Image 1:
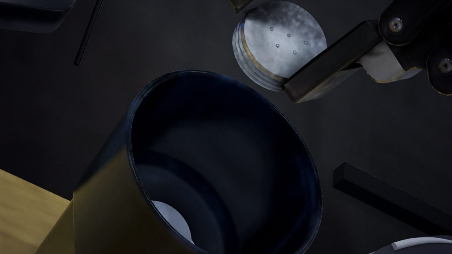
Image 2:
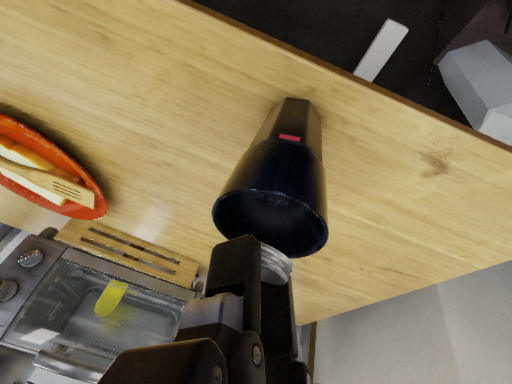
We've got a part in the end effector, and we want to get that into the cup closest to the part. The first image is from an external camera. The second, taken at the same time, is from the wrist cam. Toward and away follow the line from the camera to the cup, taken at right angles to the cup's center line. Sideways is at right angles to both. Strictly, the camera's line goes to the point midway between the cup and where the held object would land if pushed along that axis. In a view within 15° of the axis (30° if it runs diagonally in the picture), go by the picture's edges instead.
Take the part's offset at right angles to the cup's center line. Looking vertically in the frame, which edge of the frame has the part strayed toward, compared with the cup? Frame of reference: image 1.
The top edge
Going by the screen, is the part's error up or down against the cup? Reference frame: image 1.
The error is up on the screen.
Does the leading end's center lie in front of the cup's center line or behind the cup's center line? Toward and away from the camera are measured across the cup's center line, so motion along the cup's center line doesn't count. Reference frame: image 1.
Behind
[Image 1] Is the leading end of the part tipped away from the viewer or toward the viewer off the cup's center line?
Away
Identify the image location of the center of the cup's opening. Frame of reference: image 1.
[229, 164]
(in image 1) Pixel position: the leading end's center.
[275, 51]
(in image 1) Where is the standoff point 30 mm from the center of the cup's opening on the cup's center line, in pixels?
[279, 118]
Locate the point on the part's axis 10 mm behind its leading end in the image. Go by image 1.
[287, 36]
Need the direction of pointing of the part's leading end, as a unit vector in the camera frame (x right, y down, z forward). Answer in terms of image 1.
[-0.37, 0.42, 0.83]
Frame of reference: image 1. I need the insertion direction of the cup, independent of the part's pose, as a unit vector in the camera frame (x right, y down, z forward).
[-0.52, 0.51, 0.68]
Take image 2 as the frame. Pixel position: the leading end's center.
[262, 253]
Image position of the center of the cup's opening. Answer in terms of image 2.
[267, 229]
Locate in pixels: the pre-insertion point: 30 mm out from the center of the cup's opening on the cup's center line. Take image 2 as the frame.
[256, 273]
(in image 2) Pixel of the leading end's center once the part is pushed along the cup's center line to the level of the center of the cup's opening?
[274, 205]
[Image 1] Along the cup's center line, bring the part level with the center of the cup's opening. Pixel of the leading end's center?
[226, 100]
